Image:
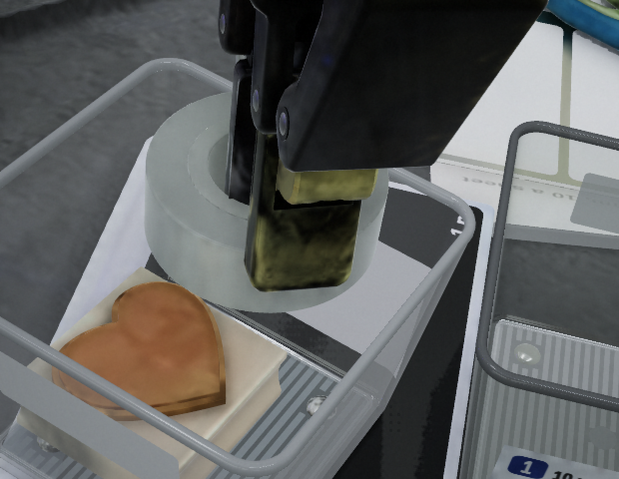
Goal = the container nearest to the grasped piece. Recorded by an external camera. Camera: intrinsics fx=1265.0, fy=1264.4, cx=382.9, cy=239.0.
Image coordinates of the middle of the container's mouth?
(208, 232)
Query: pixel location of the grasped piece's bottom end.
(262, 225)
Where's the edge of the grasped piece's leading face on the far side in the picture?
(268, 148)
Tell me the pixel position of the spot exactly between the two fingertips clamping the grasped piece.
(283, 243)
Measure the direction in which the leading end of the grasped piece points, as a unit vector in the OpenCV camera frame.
[-0.15, 0.70, 0.70]
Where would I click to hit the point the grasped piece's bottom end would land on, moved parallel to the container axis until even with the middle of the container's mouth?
(261, 234)
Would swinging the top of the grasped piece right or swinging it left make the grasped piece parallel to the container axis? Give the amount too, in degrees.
0°
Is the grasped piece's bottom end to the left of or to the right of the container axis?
right
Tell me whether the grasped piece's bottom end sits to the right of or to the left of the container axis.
right
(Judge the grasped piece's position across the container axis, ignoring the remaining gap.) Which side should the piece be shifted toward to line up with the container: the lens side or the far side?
the lens side
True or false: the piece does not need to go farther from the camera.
True
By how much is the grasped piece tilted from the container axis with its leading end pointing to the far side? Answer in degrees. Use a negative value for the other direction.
0
